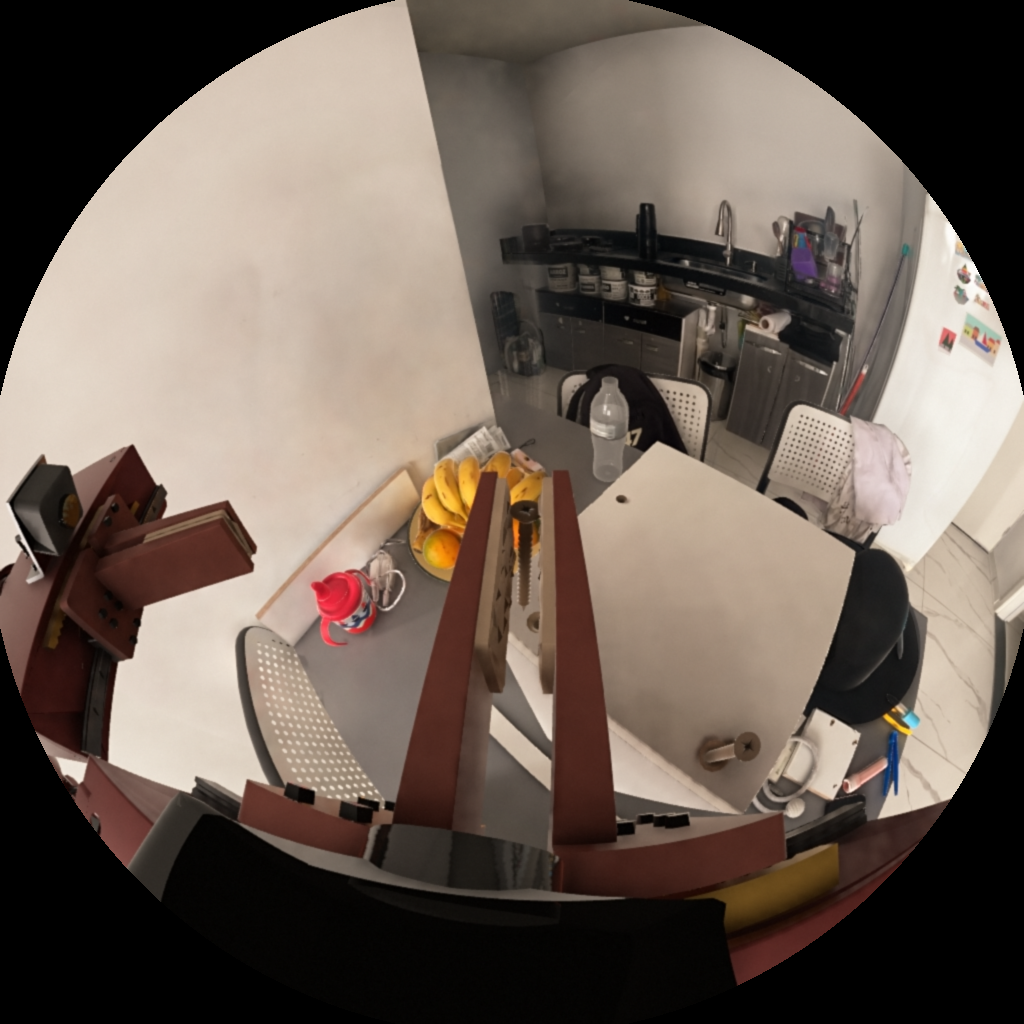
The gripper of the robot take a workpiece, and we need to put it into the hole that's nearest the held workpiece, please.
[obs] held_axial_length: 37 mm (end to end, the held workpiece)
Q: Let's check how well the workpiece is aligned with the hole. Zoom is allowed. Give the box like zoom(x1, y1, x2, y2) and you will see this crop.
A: zoom(440, 490, 590, 640)
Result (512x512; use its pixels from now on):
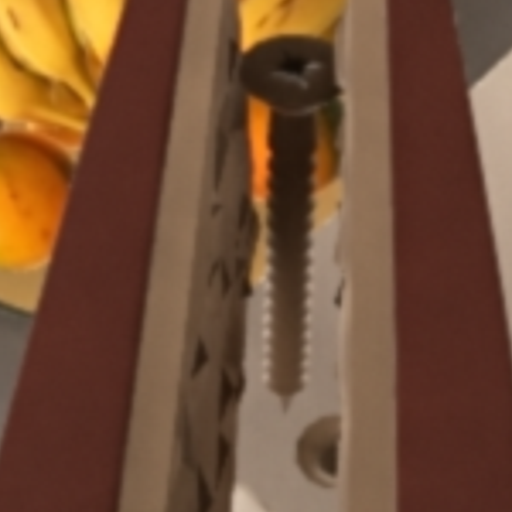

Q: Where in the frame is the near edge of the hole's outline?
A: [343, 481]

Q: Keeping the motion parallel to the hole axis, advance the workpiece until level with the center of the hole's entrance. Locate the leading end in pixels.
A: [301, 475]

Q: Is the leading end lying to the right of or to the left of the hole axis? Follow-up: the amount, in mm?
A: 3.6 mm left

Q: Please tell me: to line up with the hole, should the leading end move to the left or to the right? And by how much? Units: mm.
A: 3.6 mm right

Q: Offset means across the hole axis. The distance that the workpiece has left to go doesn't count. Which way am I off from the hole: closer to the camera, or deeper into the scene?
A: Closer to the camera.

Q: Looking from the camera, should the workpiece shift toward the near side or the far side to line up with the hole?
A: Far side

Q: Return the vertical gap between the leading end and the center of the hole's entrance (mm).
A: 13.2

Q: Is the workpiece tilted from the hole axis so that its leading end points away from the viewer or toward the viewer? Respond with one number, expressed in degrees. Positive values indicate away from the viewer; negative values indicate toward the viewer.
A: -8

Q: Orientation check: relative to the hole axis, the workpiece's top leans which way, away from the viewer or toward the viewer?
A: Away

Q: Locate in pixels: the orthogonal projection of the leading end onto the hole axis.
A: [322, 386]

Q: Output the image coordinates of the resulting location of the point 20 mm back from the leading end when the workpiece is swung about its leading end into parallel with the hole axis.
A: [251, 288]

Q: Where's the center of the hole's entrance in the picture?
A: [336, 450]

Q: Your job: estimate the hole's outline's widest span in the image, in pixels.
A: 69

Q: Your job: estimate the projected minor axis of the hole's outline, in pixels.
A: 61

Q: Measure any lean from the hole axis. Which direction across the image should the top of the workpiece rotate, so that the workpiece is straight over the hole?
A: Left

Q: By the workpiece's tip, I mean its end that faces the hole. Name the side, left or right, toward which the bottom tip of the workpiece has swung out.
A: left

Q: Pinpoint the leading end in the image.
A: [284, 414]
